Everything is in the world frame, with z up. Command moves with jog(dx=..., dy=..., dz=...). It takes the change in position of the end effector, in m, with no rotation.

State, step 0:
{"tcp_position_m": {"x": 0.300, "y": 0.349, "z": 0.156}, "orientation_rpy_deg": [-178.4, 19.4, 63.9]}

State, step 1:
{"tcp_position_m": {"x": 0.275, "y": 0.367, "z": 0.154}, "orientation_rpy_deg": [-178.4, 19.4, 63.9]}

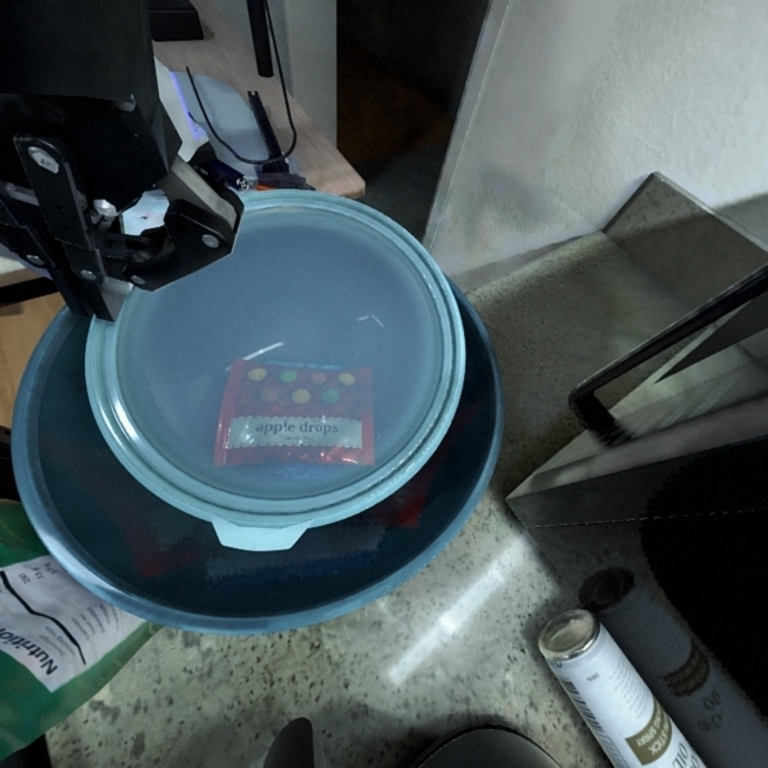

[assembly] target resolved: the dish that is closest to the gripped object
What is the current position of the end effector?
{"x": 0.275, "y": 0.367, "z": 0.154}
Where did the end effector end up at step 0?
{"x": 0.300, "y": 0.349, "z": 0.156}
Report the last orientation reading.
[-178.4, 19.4, 63.9]
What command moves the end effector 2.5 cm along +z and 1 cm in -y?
jog(dx=0.000, dy=-0.010, dz=0.025)
